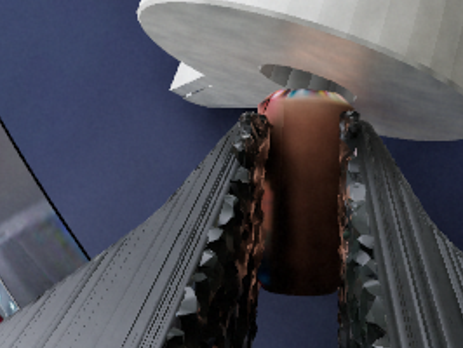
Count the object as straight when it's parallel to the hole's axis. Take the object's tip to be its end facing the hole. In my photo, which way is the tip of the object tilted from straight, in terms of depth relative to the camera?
Toward the camera

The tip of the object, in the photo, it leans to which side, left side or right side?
left
